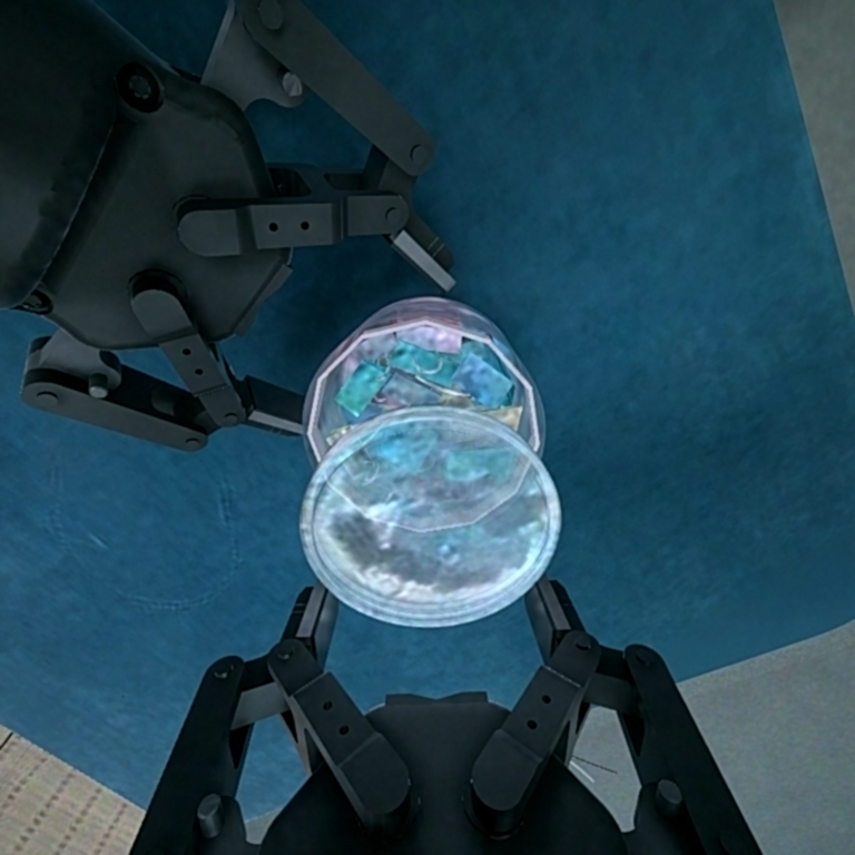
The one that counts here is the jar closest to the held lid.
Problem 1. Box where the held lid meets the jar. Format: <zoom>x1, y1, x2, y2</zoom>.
<zoom>220, 280, 700, 760</zoom>
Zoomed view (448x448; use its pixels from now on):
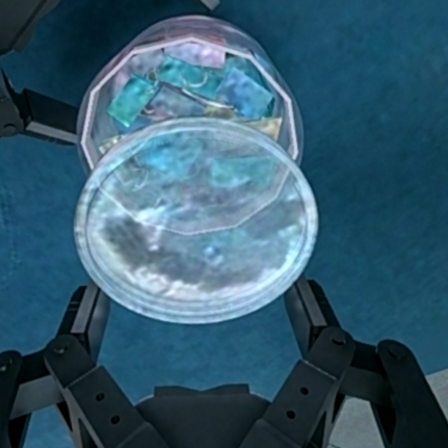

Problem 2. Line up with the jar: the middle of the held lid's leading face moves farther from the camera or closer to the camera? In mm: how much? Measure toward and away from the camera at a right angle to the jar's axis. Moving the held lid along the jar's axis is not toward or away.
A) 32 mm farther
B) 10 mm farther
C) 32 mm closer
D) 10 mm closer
C

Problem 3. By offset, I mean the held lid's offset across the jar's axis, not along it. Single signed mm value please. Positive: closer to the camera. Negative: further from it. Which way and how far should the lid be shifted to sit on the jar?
32
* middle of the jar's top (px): (189, 147)

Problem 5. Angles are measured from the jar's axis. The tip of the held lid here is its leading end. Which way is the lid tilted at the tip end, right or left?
Left
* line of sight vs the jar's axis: 26 degrees

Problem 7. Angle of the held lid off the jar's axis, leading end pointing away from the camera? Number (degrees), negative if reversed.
0

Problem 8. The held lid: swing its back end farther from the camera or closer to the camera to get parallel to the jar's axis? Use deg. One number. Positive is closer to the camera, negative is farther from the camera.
0
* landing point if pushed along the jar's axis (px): (196, 209)
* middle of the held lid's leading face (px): (195, 220)
